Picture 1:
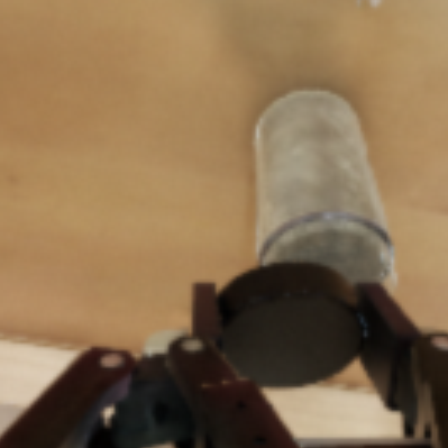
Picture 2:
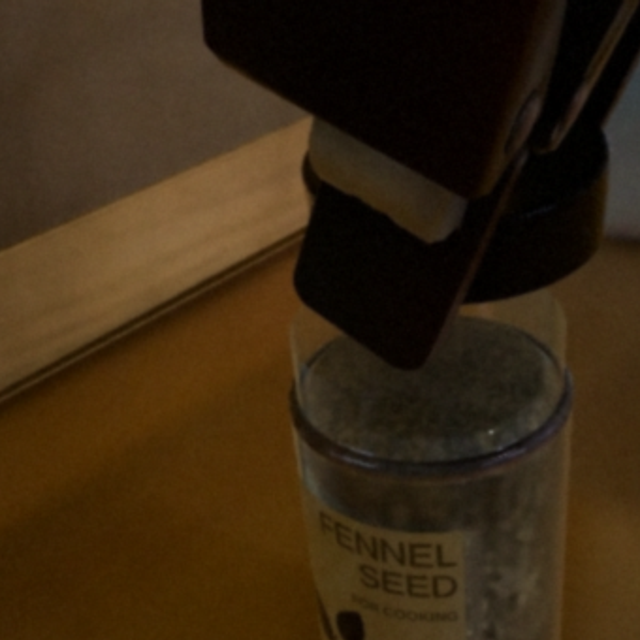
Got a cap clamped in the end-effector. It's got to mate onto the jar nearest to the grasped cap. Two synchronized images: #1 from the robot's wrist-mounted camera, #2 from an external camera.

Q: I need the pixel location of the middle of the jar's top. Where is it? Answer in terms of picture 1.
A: x=328, y=290
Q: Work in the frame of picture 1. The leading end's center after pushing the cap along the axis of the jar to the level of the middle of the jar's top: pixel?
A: x=281, y=291
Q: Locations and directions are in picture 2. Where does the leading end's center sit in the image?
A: x=456, y=224
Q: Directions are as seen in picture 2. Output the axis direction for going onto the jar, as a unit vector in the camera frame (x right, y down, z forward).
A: [0.08, 0.84, 0.53]
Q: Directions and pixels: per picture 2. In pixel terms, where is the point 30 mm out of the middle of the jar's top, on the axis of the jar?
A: x=415, y=115
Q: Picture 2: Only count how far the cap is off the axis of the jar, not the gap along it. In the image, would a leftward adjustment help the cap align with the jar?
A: Yes
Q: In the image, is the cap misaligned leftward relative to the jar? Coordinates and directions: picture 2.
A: No
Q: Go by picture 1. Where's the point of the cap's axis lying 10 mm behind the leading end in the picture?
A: x=287, y=340
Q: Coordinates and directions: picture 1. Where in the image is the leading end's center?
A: x=282, y=313
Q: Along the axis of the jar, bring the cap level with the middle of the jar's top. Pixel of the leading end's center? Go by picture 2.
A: x=457, y=276
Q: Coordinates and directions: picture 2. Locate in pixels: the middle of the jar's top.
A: x=426, y=319
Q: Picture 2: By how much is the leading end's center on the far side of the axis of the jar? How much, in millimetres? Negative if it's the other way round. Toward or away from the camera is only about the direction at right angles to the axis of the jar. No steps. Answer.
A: 14
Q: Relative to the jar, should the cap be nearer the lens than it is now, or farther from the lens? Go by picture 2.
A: Nearer
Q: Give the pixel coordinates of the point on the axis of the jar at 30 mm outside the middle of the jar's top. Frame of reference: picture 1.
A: x=340, y=373
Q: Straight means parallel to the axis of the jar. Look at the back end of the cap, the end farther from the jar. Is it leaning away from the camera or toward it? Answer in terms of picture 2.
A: Toward it
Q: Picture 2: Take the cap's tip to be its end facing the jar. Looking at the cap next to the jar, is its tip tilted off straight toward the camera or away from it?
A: Its tip is tilted off away from the camera.
